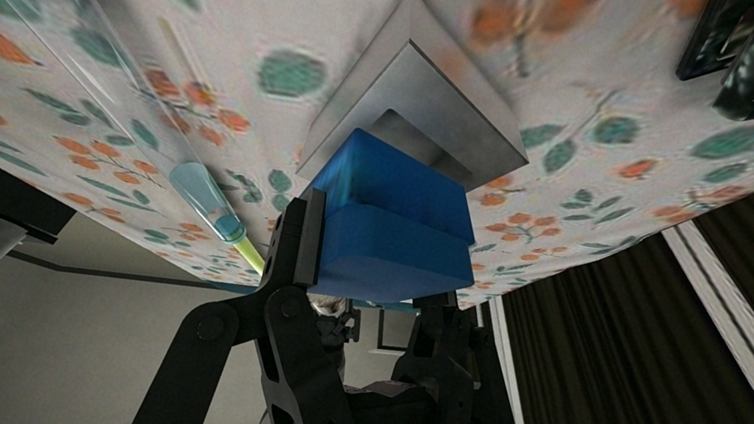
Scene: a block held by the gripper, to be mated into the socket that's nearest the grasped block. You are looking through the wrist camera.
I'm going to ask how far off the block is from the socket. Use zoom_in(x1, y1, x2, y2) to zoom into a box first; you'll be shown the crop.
zoom_in(220, 0, 640, 420)
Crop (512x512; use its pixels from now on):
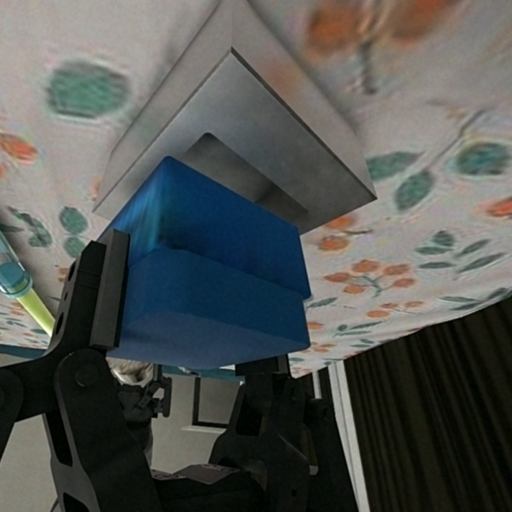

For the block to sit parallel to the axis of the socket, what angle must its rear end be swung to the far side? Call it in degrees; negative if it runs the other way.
-2

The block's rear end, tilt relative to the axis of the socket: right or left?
right

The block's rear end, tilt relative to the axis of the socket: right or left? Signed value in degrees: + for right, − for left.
+4

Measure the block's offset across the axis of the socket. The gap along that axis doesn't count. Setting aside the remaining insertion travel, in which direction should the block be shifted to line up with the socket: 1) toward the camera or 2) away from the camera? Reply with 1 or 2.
2
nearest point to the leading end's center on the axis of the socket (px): (212, 248)

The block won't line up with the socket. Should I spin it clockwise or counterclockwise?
Spin it 3° clockwise.
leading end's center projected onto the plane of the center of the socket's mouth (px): (195, 197)
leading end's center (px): (191, 234)

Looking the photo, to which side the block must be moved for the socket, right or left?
Right

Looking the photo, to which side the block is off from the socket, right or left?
Left
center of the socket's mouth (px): (213, 213)
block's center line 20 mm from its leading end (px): (190, 275)
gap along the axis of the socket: 21.3 mm
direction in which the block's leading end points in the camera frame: [0.01, -0.87, 0.49]
